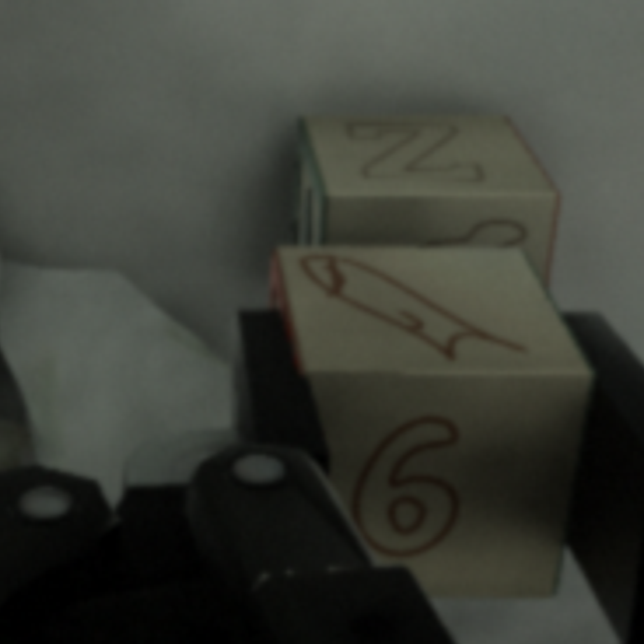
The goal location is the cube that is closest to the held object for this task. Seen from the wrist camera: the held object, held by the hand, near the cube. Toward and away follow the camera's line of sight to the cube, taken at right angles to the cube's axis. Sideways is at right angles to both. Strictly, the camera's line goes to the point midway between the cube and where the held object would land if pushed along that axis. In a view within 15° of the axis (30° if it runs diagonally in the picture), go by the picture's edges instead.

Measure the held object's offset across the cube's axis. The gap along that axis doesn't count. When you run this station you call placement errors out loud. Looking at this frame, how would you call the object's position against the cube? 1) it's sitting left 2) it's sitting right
1
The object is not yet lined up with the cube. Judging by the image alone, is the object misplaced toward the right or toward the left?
Toward the left
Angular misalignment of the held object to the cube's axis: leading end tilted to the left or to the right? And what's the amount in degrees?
0 degrees
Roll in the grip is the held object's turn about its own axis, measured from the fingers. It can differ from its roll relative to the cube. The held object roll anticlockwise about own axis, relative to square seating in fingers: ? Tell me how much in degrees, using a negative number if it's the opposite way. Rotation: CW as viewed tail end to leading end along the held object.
0
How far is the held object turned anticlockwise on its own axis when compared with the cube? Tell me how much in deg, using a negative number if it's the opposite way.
0
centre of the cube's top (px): [431, 296]
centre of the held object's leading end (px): [386, 350]
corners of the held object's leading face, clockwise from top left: [272, 244], [524, 246], [494, 449], [260, 447]
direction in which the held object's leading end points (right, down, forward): [0.03, -0.44, 0.90]
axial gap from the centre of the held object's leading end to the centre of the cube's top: 12.2 mm
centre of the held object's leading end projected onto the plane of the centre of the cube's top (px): [371, 304]
